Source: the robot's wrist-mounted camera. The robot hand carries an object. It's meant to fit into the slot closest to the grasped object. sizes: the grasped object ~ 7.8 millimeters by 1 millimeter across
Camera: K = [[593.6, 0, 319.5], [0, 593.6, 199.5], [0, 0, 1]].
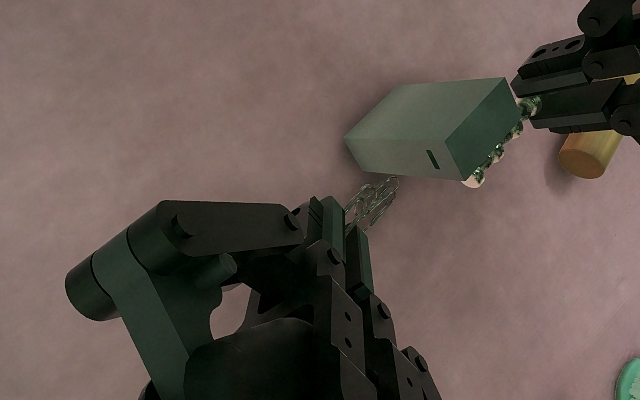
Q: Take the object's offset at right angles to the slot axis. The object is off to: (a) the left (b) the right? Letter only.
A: a

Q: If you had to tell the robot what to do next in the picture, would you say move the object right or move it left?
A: I'd say move it right.

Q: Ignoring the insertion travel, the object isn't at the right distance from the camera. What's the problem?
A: It's too close to the camera.

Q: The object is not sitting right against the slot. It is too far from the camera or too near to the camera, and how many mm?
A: Too near to the camera, by 3.2 mm.

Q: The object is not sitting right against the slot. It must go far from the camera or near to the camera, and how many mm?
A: Far from the camera, by 3.2 mm.

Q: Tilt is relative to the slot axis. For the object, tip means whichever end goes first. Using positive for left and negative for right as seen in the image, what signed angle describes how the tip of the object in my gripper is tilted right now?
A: 4°
